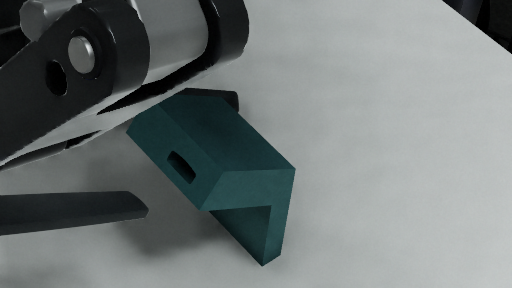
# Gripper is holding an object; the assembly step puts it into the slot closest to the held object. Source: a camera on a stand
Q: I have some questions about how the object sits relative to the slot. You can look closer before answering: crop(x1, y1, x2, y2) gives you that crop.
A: crop(80, 48, 320, 288)
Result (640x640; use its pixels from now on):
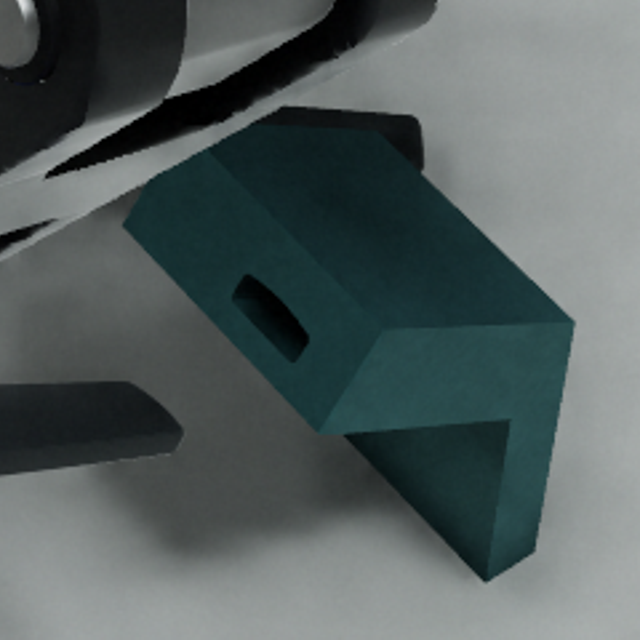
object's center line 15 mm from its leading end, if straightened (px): (55, 422)
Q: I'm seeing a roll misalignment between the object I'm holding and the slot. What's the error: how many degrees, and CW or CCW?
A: 7° CCW
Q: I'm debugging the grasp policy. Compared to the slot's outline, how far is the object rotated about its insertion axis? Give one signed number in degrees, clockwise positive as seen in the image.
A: -7°
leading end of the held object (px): (158, 415)
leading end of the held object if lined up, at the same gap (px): (146, 320)
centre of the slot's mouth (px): (271, 316)
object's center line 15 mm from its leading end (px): (55, 422)
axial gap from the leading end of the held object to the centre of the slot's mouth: 0.020 m
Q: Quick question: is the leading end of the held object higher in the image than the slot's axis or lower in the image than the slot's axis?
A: lower
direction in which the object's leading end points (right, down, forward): [0.59, 0.00, 0.81]
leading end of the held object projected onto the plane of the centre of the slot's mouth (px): (282, 406)
